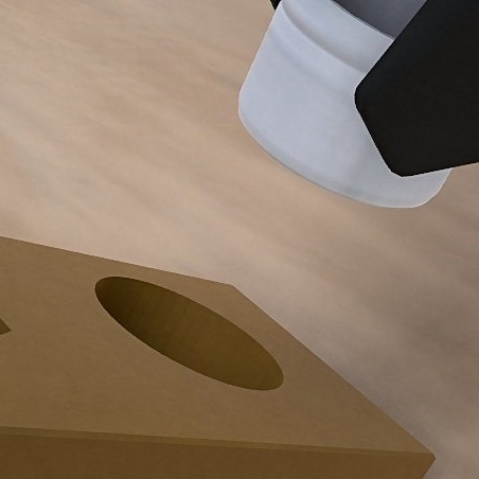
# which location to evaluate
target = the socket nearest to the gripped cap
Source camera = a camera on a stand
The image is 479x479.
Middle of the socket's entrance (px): (190, 331)
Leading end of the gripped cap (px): (332, 154)
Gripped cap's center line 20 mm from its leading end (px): (397, 25)
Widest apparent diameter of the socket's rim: 211 px
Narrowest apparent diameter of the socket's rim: 63 px
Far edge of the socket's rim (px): (205, 306)
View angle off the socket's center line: 73 degrees
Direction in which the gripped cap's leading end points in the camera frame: [-0.35, 0.72, 0.61]
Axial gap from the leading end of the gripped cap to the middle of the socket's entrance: 36.0 mm
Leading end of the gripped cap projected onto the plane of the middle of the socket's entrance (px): (220, 358)
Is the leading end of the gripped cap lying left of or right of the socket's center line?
Right
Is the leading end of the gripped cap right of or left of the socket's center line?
Right
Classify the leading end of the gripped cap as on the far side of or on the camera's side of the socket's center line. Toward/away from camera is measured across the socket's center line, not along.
Camera's side
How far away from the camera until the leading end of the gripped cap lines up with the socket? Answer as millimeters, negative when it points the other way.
5.3
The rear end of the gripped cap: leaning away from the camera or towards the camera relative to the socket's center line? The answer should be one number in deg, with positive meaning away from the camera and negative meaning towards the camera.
-13
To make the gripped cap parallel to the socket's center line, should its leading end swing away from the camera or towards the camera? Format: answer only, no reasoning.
Towards
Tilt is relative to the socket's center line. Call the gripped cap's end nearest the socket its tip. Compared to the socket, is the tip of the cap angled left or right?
Right.
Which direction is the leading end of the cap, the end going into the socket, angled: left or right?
right
